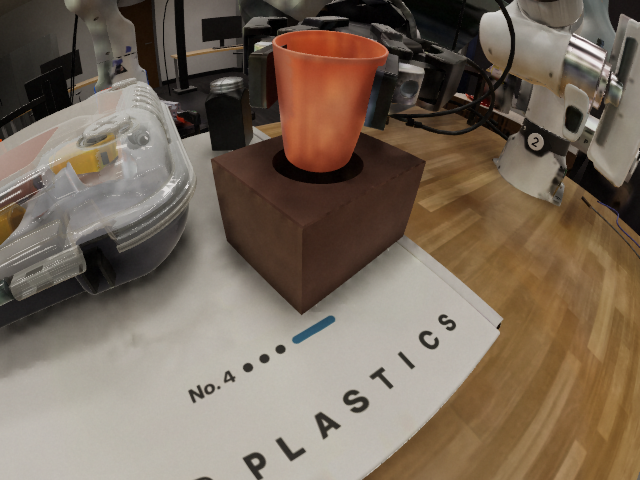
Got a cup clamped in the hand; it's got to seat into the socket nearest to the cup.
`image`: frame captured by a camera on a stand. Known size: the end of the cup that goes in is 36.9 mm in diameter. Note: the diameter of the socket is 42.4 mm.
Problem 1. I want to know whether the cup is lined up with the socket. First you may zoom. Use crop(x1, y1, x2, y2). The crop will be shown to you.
crop(200, 0, 420, 220)
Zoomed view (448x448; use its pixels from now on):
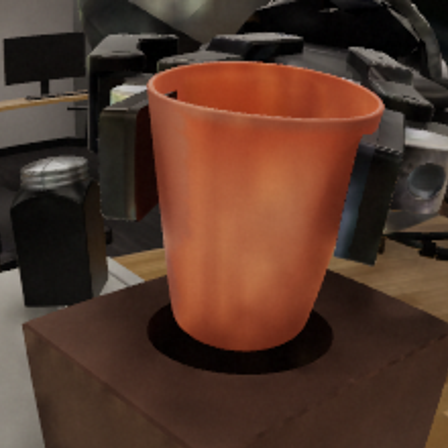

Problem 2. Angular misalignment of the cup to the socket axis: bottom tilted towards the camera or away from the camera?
Away

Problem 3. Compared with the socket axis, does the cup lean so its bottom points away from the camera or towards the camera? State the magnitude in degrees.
Away, 12°

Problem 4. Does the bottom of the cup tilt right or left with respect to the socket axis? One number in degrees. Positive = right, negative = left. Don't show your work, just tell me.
-3

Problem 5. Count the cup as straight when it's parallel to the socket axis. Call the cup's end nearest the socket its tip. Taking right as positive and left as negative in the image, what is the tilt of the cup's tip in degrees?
-3°

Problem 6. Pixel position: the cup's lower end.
[240, 311]

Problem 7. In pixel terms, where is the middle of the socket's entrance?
[240, 326]

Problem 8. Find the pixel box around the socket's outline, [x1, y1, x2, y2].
[146, 290, 333, 374]

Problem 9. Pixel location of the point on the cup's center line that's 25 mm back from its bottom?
[251, 213]

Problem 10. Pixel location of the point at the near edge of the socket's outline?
[238, 375]

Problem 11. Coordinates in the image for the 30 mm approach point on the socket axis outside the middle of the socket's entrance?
[248, 198]

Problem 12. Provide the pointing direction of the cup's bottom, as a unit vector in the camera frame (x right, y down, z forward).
[-0.09, 0.56, 0.82]

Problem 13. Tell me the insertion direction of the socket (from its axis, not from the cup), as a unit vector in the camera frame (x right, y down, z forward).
[-0.05, 0.73, 0.68]

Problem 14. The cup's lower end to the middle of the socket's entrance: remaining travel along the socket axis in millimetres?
3.5 mm

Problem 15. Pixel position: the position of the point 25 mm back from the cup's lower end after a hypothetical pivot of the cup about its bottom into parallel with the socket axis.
[246, 203]

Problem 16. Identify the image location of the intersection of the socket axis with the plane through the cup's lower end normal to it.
[241, 312]

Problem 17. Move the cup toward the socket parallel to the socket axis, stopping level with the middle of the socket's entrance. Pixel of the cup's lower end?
[239, 324]
